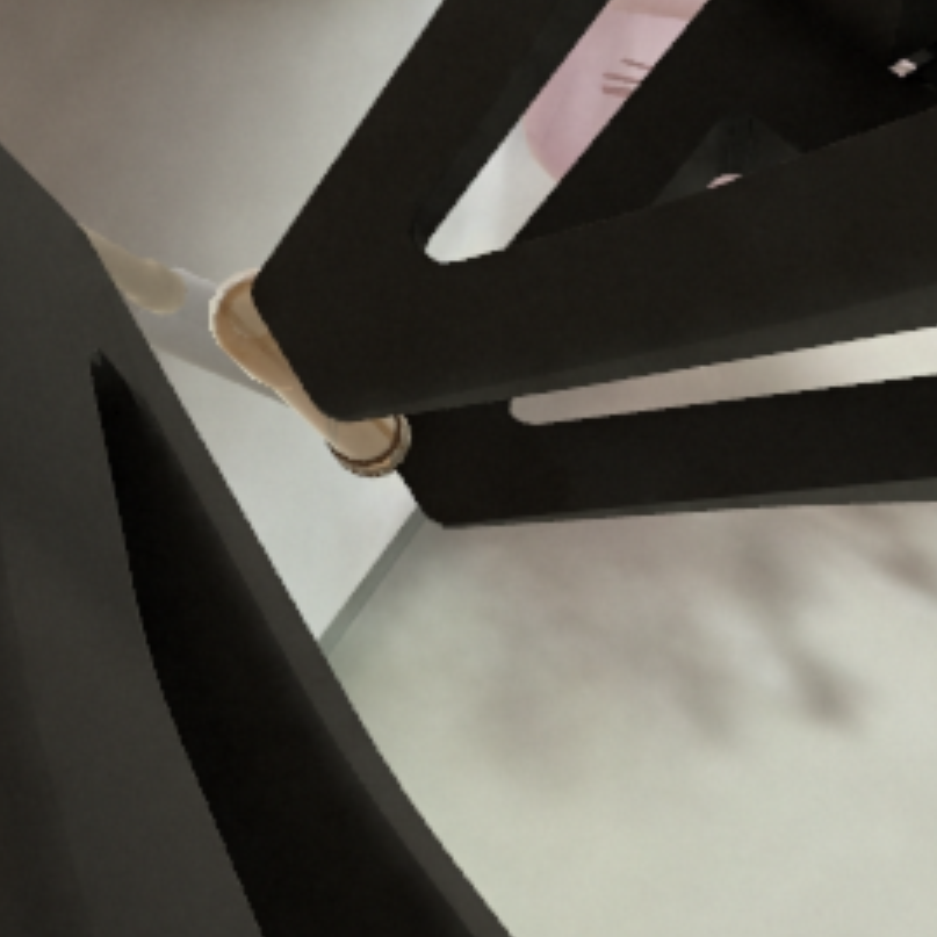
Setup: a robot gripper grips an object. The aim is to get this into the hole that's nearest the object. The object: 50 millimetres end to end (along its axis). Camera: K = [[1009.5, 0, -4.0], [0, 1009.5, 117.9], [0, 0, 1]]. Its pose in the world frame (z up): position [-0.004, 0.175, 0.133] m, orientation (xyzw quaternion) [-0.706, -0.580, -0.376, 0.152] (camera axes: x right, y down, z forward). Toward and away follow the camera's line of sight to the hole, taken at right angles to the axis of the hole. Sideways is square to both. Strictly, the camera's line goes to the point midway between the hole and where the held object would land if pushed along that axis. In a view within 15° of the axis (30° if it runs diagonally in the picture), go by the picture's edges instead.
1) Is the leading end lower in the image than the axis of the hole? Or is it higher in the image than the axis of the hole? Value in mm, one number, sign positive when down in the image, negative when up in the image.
4.1

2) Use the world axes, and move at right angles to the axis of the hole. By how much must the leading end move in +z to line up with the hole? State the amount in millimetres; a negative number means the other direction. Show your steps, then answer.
Move down in the image ≈ -4.1 mm, along [0.67, -0.68, -0.32]
Move away from the camera ≈ -2.0 mm, along [-0.18, 0.27, -0.95]
z: -4.1 × -0.32 + -2.0 × -0.95 = 3.2 mm
Answer: 3.2

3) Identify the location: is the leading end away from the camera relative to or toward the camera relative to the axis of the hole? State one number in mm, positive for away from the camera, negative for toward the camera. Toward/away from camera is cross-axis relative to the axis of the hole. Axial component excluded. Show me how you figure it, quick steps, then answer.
Leading end at (165, 292), hole at (254, 313)
Gap along the axis ≈ 10.0 mm
Pushed straight in, it lands at (211, 332)
Its miss has a component of 19.2 px away from the camera
Scale that way ≈ 9.42 px/mm
Offset = 19.2 / 9.42 = 2.0 mm
Answer: 2.0

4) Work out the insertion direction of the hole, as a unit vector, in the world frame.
[0.72, 0.69, 0.06]

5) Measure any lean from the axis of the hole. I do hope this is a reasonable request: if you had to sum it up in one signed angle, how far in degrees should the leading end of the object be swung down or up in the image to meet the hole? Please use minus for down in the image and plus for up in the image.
-5°

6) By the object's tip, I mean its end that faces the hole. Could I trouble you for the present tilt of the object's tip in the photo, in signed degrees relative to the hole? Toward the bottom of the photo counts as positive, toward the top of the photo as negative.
-5°

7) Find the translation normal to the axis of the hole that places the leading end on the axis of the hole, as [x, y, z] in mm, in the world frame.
[-2.3, 2.2, 3.2]

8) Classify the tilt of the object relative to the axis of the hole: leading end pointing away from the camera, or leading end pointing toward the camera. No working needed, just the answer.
away

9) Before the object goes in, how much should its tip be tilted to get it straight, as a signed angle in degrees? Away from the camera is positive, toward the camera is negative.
-13°

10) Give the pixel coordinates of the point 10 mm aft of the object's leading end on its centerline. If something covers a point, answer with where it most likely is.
(123, 270)

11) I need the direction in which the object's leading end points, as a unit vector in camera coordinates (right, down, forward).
[0.48, 0.32, 0.82]

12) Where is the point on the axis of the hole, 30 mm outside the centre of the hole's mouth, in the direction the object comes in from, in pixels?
(99, 166)

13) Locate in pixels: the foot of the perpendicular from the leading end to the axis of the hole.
(210, 271)
